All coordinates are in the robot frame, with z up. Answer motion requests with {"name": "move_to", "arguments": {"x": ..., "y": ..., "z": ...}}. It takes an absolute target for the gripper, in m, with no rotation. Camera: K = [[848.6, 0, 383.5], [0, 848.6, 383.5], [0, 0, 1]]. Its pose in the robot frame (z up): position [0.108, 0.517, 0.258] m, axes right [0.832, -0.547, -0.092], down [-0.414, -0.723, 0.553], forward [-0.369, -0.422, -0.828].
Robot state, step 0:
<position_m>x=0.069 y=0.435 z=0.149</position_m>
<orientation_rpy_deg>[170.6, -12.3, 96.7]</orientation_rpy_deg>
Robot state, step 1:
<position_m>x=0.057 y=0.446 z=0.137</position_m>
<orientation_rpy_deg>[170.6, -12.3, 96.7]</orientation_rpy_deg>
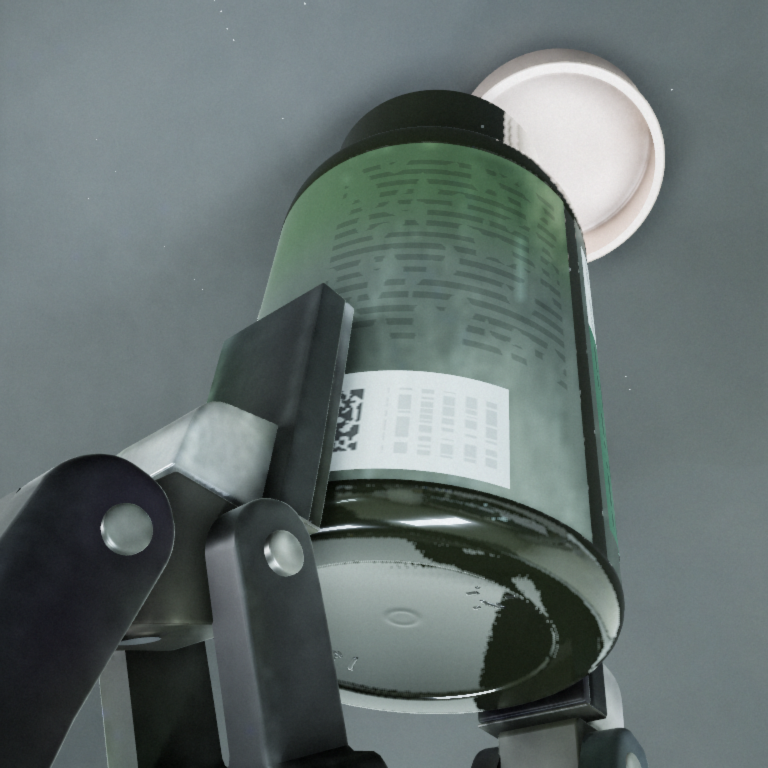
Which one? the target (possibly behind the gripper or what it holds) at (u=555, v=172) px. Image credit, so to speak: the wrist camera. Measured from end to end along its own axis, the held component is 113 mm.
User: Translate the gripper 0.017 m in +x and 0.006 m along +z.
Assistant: {"name": "move_to", "arguments": {"x": 0.074, "y": 0.446, "z": 0.143}}
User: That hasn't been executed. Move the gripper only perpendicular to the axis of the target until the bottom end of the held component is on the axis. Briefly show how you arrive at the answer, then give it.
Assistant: Now at x=0.057 y=0.446 z=0.137
Move by x=0.022 y=-0.019 z=0.000
x: 0.057 + 0.022 = 0.079
y: 0.446 - 0.019 = 0.427
z: 0.137 + 0.000 = 0.137
Answer: {"name": "move_to", "arguments": {"x": 0.079, "y": 0.427, "z": 0.137}}
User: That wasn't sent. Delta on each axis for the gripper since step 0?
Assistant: x=-0.012 y=0.011 z=-0.012
